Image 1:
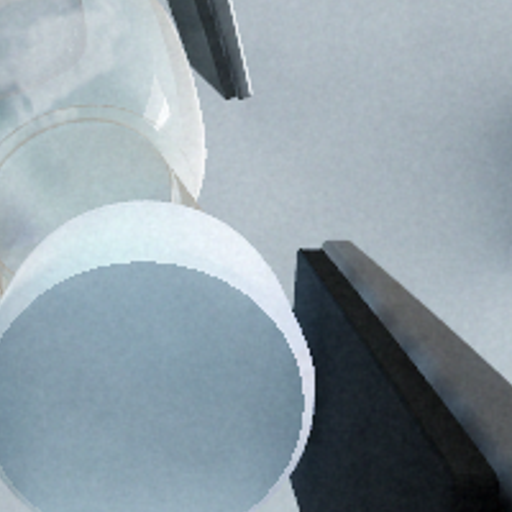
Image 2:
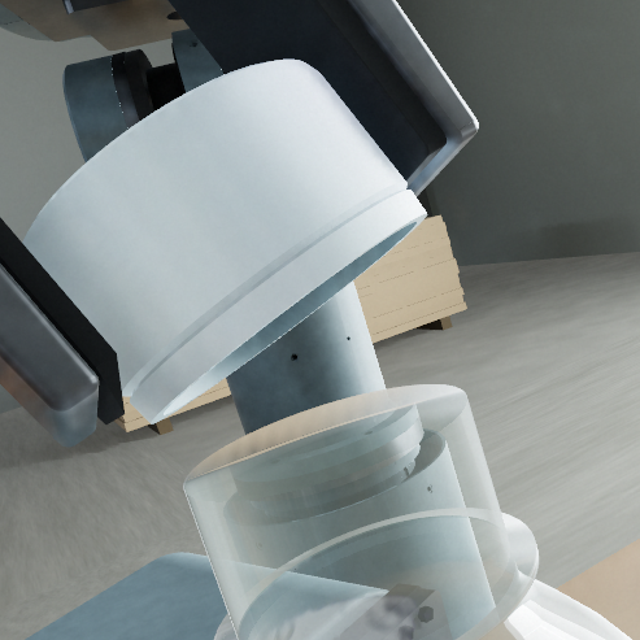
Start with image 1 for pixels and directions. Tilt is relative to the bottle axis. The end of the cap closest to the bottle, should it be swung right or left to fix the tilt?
It should be swung left.
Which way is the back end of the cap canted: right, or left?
It's canted left.
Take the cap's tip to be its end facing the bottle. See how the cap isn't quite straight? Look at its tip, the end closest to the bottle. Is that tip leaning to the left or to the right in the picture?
Right
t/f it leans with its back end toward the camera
true
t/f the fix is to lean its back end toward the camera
false
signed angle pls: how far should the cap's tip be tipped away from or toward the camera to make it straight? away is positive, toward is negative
-21°
